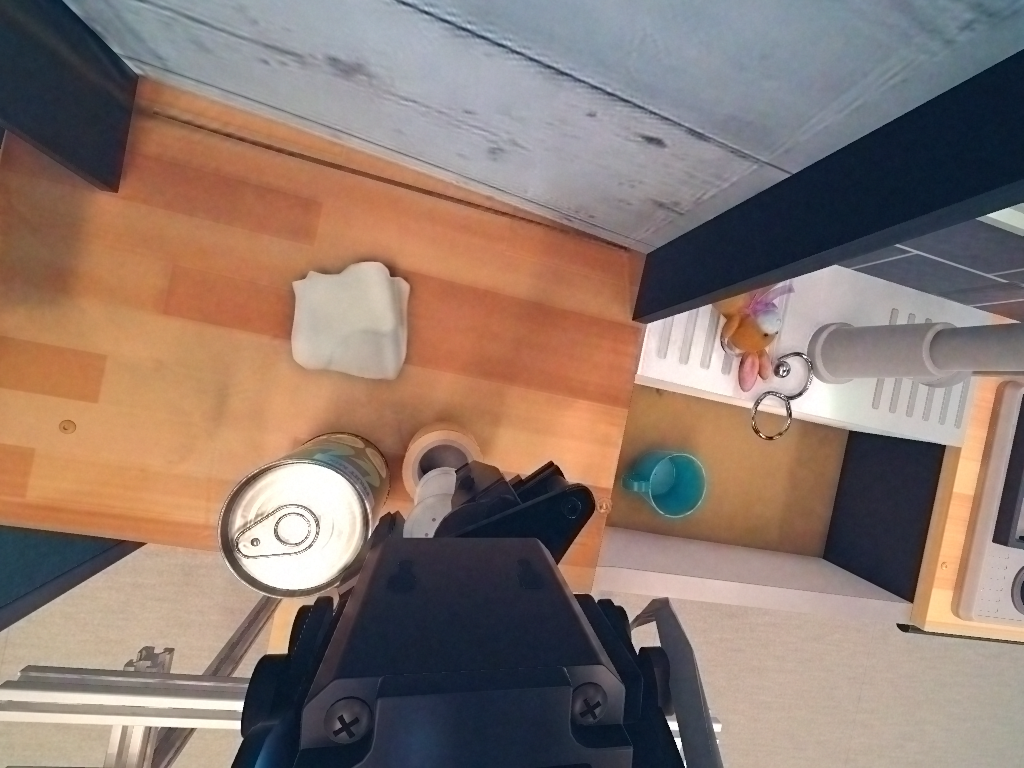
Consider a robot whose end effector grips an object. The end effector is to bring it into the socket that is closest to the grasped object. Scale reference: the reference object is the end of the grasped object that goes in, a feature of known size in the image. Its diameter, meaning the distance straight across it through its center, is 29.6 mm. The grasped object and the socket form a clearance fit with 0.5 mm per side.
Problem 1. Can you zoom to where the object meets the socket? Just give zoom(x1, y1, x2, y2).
zoom(370, 380, 520, 530)
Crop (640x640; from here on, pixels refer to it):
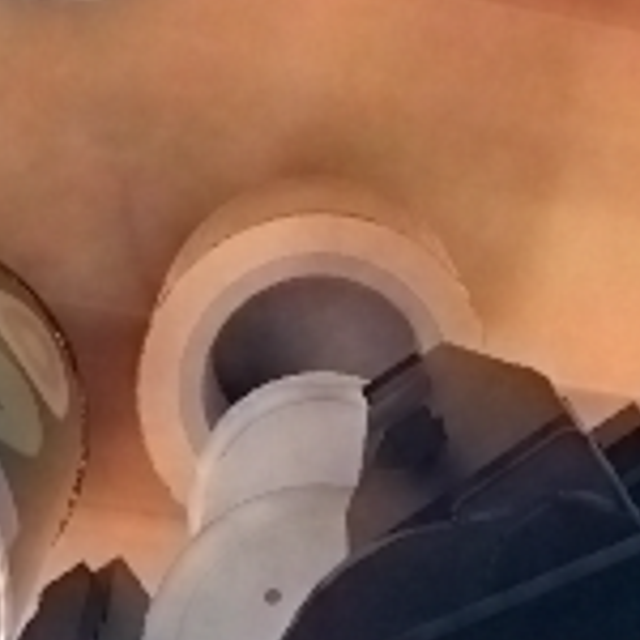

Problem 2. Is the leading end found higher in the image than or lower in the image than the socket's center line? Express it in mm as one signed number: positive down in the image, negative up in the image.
5.5

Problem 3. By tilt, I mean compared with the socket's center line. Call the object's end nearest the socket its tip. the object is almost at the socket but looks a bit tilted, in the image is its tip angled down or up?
its tip is angled down.

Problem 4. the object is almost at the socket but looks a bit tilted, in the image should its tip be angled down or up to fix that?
its tip should be angled up.

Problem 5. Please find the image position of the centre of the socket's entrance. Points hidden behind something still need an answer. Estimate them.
(315, 385)

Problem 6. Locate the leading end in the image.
(317, 494)

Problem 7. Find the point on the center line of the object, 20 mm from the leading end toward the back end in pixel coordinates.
(315, 546)

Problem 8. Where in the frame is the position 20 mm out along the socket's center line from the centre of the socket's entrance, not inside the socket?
(317, 425)

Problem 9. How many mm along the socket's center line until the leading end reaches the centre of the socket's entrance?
Unclear from nearly end-on: roughly 27 to 52 mm. A side view would settle it.

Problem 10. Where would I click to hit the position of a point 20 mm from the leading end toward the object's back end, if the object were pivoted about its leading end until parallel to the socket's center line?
(319, 552)

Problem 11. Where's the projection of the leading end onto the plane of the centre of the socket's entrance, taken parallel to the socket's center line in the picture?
(314, 425)
